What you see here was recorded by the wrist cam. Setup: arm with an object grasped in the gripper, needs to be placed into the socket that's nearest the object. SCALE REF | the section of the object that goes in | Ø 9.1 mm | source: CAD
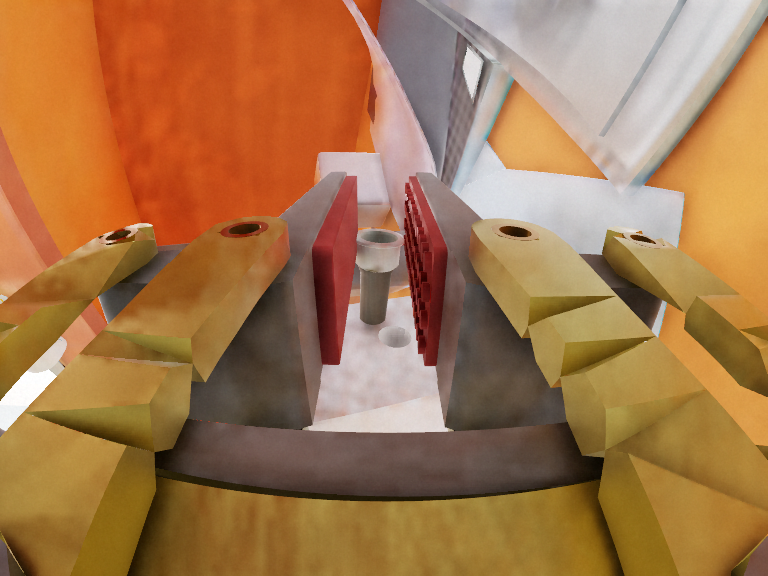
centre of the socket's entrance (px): (394, 336)
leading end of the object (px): (372, 319)
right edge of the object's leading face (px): (385, 320)
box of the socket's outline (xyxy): [378, 326, 411, 347]
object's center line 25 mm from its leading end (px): (378, 244)
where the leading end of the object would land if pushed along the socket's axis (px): (372, 321)
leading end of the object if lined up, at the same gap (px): (395, 333)
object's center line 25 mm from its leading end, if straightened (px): (380, 248)
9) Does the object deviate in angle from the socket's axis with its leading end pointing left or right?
right
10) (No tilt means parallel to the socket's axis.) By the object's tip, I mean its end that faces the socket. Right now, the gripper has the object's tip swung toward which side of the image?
Right
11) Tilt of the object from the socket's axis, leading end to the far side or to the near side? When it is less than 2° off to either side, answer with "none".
near side
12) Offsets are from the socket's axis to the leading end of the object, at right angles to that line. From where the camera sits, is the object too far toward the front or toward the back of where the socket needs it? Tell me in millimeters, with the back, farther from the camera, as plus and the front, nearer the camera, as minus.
+5.7 mm
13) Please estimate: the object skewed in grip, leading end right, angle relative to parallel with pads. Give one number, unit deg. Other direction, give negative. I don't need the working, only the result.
-4.1
